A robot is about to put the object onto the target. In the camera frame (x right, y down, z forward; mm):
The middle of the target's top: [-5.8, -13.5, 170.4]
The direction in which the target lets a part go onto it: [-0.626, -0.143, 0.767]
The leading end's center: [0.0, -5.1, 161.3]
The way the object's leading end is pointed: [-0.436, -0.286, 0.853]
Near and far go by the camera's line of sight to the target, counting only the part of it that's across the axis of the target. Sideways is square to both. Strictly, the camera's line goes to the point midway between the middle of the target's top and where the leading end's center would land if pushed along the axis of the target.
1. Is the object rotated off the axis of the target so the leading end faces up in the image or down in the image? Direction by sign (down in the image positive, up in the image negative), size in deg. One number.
-10
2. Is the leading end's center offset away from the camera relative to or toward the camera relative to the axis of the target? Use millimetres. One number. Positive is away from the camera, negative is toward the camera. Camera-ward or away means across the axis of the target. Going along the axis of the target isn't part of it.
-0.6
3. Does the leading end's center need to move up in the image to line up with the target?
Yes
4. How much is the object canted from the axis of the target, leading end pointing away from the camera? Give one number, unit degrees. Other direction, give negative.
11
